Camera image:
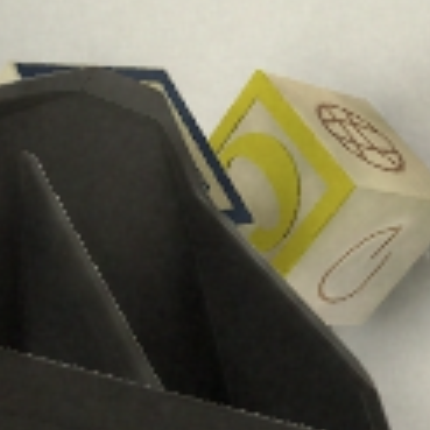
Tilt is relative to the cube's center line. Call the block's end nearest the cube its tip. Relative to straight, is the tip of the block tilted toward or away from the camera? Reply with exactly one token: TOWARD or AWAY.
AWAY

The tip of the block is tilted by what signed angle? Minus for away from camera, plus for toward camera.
-5.3°

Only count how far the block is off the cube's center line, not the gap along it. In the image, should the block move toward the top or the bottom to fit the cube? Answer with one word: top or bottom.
top

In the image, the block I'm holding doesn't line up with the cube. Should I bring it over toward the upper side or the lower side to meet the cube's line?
upper

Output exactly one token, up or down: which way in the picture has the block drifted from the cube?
down

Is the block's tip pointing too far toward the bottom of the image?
No

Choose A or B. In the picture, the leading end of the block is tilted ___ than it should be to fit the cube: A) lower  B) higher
B

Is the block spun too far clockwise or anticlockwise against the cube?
clockwise

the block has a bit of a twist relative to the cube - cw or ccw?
cw
